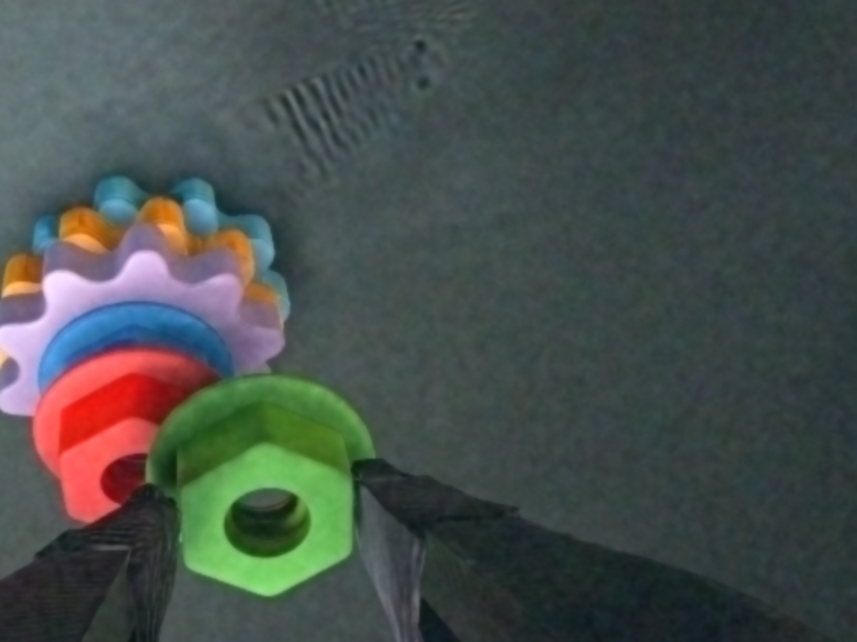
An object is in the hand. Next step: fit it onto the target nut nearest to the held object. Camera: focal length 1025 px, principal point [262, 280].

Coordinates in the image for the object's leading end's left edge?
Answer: [145, 476]
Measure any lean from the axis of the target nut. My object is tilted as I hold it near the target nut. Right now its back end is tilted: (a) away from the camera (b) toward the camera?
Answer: b
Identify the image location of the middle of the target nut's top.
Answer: [139, 482]
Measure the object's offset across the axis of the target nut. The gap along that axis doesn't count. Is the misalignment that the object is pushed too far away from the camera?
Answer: No
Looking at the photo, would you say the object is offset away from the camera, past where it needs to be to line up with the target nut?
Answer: No
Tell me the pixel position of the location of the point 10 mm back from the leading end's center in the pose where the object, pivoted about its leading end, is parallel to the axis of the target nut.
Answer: [267, 519]
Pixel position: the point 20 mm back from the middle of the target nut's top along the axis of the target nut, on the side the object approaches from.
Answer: [141, 588]
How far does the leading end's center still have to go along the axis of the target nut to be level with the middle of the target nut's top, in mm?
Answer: 4.7 mm
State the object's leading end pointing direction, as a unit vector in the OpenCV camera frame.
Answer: [-0.08, -0.44, 0.90]
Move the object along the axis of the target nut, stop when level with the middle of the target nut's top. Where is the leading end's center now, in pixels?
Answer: [257, 445]
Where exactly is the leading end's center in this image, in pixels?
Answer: [260, 468]
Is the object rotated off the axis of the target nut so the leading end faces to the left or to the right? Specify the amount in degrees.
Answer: 1 degree right
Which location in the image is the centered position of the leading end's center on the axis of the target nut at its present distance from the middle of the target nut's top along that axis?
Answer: [140, 505]
